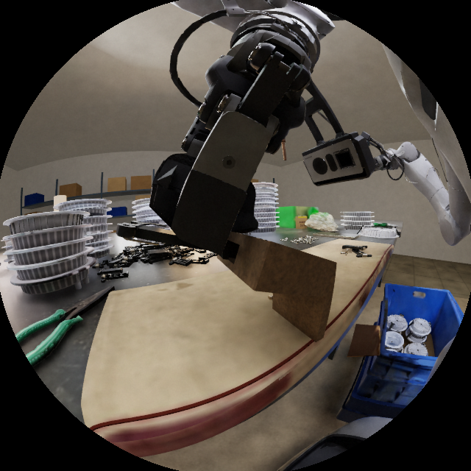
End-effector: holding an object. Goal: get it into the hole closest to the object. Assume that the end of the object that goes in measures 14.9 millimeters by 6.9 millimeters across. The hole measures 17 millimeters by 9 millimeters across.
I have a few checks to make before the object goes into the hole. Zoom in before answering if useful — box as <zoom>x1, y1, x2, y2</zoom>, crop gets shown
<zoom>110, 160, 280, 330</zoom>
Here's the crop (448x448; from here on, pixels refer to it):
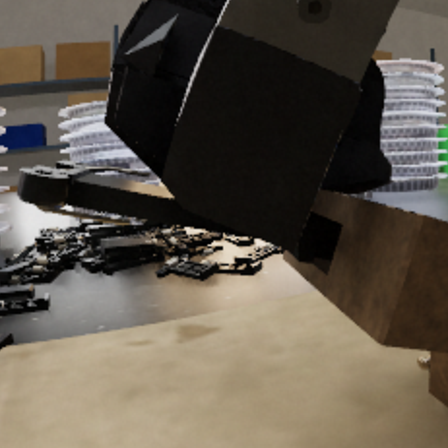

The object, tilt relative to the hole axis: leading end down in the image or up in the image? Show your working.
Leading end at x=304, y=235
30 mm back along its center line: x=140, y=207
If it were straight, that would be at x=143, y=191
The difference has a component of 16.2 px down in the image
At about 5.92 px/mm, that's 16.2 / 5.92 = 2.7 mm
Its rear end leans asin(2.7 / 30) = 5° that way, so its leading end points up in the image
=> up

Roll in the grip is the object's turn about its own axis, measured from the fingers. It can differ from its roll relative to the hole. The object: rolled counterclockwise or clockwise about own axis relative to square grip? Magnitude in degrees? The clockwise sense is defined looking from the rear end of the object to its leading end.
clockwise, 1 degree
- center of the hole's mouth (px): x=318, y=240
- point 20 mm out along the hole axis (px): x=214, y=212
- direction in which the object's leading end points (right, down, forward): [0.91, 0.18, 0.37]
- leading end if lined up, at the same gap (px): x=304, y=236
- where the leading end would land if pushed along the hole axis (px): x=318, y=239
